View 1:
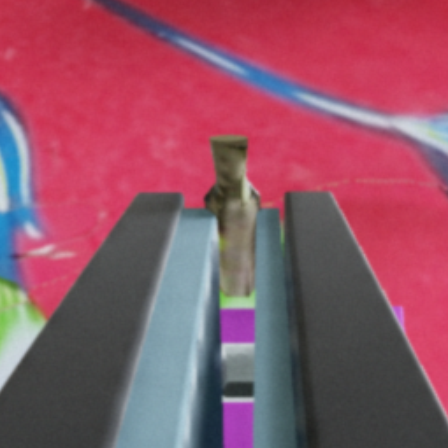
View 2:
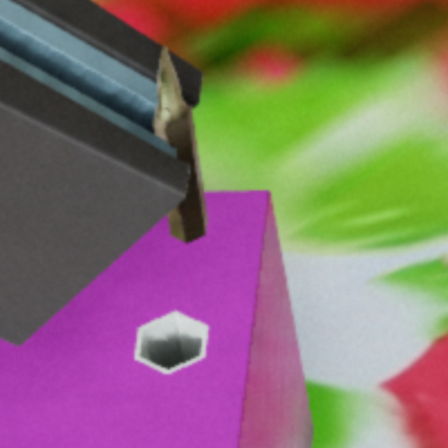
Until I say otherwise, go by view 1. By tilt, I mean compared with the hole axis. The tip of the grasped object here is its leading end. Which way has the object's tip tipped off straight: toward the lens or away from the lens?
Toward the lens, by 2°.
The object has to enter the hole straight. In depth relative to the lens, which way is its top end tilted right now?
Away from the lens
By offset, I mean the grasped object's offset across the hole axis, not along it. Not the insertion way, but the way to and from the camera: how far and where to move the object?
4.2 mm closer to the camera
